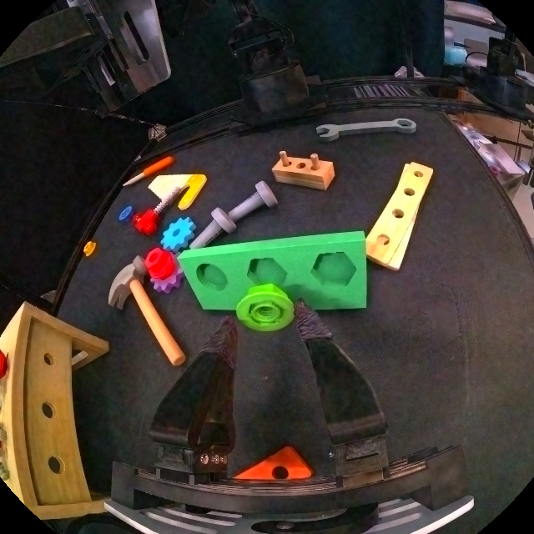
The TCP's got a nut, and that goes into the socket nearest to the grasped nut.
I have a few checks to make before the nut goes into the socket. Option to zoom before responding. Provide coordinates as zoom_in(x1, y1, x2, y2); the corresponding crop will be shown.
zoom_in(190, 200, 310, 320)
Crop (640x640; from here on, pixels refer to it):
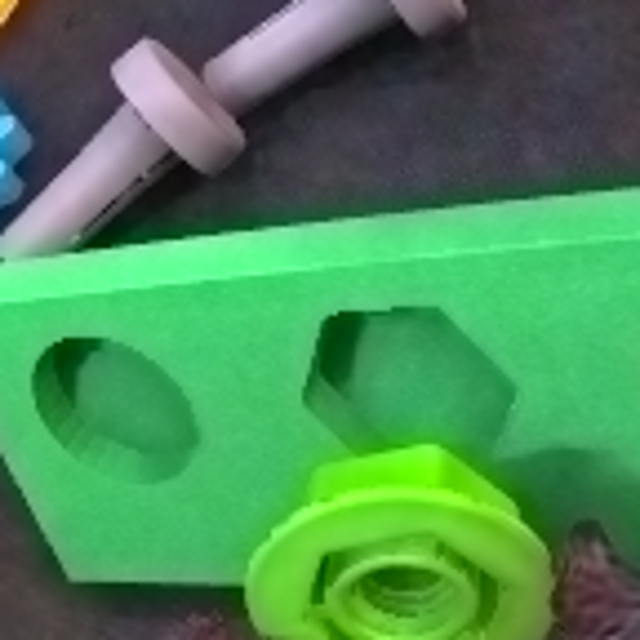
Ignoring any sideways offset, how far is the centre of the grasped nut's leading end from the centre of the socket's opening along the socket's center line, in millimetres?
29 mm
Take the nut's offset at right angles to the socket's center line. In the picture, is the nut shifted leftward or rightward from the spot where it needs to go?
It's shifted rightward.
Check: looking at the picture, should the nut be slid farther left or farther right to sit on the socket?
Farther left
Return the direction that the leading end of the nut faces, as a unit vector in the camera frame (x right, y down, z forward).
[0.01, -0.61, 0.80]
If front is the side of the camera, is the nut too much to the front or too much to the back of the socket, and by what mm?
Too much to the front, 6 mm.
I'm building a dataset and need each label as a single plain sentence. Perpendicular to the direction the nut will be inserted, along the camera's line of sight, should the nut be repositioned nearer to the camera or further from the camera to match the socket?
It should be repositioned further from the camera.
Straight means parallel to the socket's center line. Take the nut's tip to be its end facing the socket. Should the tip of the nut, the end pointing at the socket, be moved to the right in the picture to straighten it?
Yes
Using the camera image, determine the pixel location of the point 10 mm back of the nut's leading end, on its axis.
(402, 590)
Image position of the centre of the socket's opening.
(407, 397)
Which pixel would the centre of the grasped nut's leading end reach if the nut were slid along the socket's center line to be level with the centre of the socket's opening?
(458, 382)
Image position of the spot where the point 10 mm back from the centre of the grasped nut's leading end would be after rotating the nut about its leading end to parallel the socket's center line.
(380, 587)
